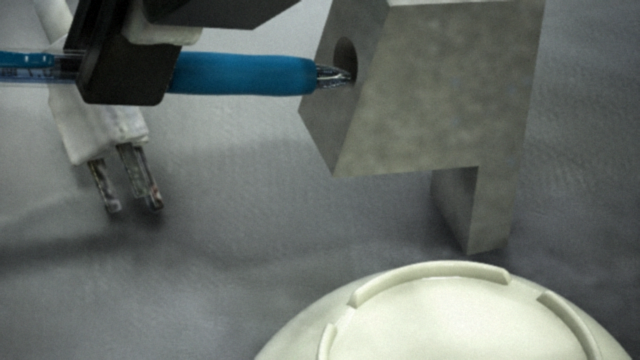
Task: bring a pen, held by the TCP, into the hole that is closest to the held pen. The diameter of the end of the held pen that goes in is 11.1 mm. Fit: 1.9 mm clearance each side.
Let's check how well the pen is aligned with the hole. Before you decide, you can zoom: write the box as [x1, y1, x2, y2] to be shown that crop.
[230, 0, 430, 200]
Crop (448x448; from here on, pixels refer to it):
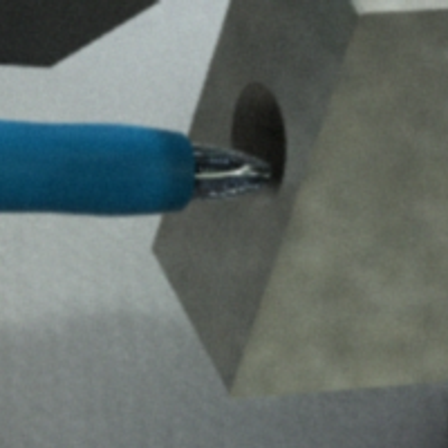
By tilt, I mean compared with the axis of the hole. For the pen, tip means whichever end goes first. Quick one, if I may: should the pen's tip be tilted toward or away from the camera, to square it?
Toward
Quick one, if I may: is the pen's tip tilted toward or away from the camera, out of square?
Away
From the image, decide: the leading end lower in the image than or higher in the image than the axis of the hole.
Lower
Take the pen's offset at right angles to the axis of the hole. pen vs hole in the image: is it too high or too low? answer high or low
low
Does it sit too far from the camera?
No.
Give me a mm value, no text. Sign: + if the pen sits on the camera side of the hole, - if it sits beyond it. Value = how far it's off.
5
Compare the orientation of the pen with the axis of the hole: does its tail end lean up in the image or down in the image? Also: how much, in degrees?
Up, 5°
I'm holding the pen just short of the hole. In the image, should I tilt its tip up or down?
Up
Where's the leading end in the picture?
[266, 175]
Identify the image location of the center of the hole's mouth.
[258, 143]
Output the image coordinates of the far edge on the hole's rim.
[231, 145]
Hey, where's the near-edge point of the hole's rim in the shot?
[286, 141]
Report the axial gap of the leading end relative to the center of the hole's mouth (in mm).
2 mm
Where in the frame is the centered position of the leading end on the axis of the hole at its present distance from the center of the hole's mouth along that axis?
[247, 144]
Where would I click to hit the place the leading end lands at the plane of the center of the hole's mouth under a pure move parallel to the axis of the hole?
[277, 174]
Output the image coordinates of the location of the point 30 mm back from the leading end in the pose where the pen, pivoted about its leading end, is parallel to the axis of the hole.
[39, 189]
